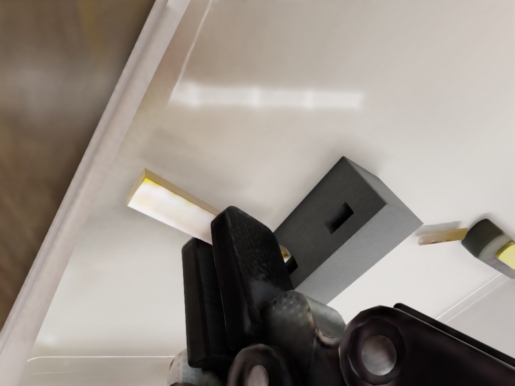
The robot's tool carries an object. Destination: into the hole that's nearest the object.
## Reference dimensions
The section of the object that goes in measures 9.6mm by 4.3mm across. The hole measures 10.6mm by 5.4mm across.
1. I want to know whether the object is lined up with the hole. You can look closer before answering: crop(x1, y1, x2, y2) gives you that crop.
crop(240, 220, 340, 320)
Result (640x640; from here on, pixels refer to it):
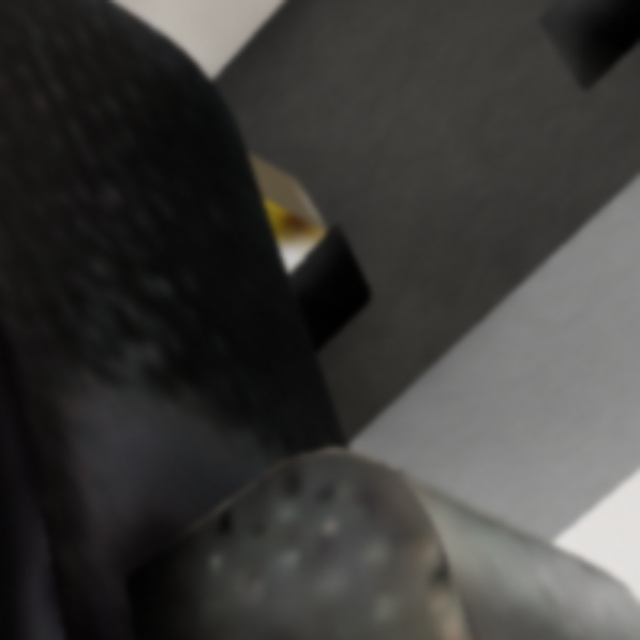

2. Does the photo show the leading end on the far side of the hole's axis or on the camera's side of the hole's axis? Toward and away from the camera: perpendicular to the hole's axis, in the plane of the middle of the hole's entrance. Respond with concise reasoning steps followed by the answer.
Leading end at (261, 267), hole at (297, 316)
Gap along the axis ≈ 4.5 mm
Pushed straight in, it lands at (318, 280)
Its miss has a component of 14.0 px towards the camera
Scale that way ≈ 12.39 px/mm
Offset = 14.0 / 12.39 = 1.1 mm
Answer: camera's side

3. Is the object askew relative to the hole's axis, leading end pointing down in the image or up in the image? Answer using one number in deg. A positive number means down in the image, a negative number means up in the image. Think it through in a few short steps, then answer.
Leading end at (261, 267)
10 mm back along its center line: (142, 207)
If it were straight, that would be at (125, 236)
The difference has a component of 31.7 px up in the image
At about 19.36 px/mm, that's 31.7 / 19.36 = 1.6 mm
Its rear end leans asin(1.6 / 10) = 9° that way, so its leading end points down in the image
Answer: 9

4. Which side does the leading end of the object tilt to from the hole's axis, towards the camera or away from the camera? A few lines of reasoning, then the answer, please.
If it were straight, the object would be seen about 47° from end-on
It's seen about 44° from end-on
Its rear end leans 47 - 44 = 3° towards the camera, so its leading end points away from the camera
Answer: away

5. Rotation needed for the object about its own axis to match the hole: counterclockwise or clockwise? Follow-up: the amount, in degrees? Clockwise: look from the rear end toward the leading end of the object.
clockwise, 8 degrees

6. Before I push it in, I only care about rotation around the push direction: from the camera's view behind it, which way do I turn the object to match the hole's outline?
Clockwise

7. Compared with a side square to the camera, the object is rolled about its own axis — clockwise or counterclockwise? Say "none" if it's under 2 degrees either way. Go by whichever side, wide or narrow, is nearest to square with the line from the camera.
clockwise
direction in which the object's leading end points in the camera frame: [0.67, 0.45, 0.58]
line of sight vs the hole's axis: 46 degrees
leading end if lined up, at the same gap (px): (240, 304)
